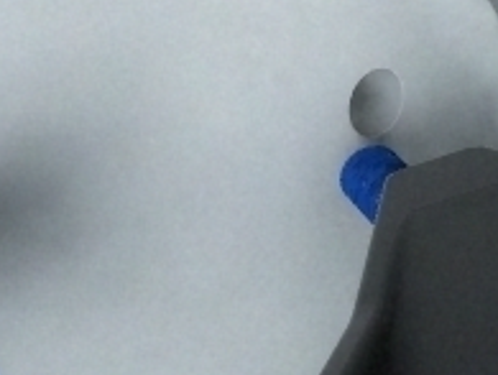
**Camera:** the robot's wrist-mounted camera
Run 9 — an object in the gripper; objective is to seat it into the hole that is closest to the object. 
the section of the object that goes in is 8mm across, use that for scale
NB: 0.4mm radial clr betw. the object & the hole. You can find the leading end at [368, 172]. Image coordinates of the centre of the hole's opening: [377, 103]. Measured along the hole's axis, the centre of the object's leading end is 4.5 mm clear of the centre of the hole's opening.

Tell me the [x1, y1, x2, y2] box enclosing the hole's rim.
[350, 69, 403, 136]
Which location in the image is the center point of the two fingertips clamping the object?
[461, 206]
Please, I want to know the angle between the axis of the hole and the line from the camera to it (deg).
44°
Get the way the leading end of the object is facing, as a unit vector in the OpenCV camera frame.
[-0.46, -0.36, 0.81]
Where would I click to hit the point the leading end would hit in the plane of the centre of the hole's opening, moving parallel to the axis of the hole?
[346, 162]
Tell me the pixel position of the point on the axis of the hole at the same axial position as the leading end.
[400, 111]
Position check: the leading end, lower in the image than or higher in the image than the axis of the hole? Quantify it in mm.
Lower, 8.6 mm
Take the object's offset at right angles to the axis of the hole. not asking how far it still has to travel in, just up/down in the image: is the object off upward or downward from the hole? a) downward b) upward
a
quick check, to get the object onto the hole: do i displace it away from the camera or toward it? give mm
away from the camera, 1.2 mm
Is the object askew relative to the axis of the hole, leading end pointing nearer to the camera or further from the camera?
Further
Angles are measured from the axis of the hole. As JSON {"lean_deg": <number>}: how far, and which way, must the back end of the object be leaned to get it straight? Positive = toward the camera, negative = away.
{"lean_deg": -11}
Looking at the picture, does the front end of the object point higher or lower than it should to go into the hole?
higher
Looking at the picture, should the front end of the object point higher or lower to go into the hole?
lower
